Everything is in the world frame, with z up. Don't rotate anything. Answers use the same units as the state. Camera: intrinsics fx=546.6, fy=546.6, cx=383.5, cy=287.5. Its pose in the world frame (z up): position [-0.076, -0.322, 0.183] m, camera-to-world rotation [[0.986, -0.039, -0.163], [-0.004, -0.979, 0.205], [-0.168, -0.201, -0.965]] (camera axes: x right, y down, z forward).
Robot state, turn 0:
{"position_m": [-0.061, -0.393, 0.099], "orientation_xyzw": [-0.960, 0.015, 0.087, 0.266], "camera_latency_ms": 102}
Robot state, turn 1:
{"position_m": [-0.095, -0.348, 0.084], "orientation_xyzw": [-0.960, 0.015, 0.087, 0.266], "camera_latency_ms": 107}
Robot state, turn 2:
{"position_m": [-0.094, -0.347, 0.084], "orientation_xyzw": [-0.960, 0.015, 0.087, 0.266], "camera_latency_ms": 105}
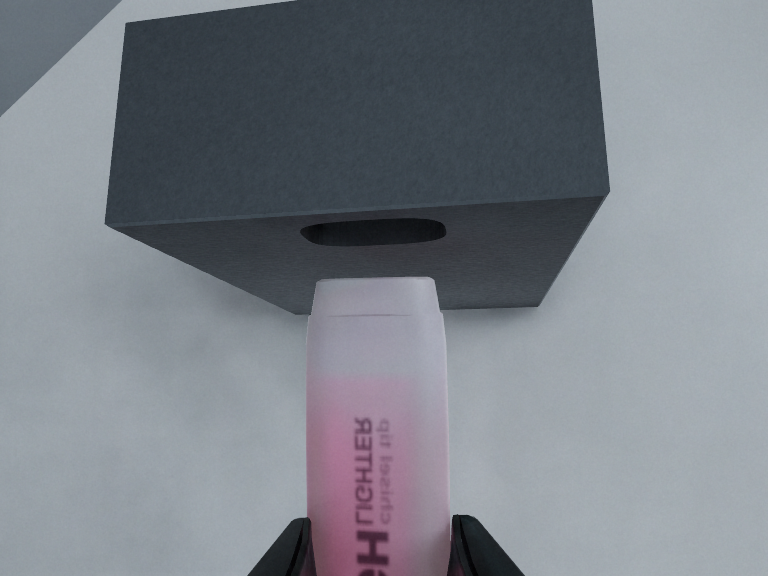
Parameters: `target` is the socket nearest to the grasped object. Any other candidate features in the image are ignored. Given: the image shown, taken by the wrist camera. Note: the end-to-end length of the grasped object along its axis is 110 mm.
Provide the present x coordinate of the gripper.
-0.094
